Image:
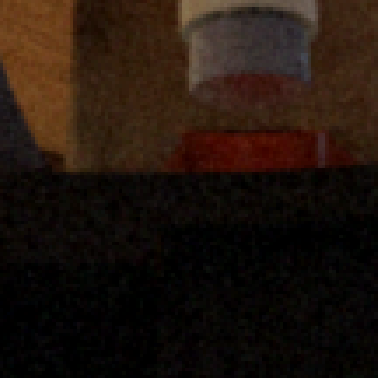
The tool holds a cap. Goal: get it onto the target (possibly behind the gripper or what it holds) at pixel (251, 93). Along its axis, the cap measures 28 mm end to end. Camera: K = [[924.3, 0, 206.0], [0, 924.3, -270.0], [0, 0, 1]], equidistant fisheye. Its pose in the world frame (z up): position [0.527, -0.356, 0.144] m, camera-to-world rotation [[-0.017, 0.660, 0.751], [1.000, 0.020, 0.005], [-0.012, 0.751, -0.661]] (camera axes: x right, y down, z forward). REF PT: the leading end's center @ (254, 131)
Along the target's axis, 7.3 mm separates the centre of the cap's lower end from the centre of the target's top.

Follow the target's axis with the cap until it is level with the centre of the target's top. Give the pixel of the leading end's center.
(254, 93)

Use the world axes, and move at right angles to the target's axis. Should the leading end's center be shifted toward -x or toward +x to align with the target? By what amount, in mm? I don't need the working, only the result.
0.0 mm

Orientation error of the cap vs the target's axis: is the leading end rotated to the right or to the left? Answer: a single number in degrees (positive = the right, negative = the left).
0

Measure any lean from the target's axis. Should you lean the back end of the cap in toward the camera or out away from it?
toward

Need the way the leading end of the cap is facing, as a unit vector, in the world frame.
[-0.31, -0.02, -0.95]

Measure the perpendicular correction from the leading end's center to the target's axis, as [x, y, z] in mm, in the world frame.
[0.0, -0.5, 0.0]

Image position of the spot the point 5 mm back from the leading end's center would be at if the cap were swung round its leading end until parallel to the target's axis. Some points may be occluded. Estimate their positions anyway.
(254, 157)

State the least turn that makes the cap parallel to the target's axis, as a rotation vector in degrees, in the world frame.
[1, -18, 0]

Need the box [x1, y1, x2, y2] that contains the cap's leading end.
[178, 128, 330, 133]
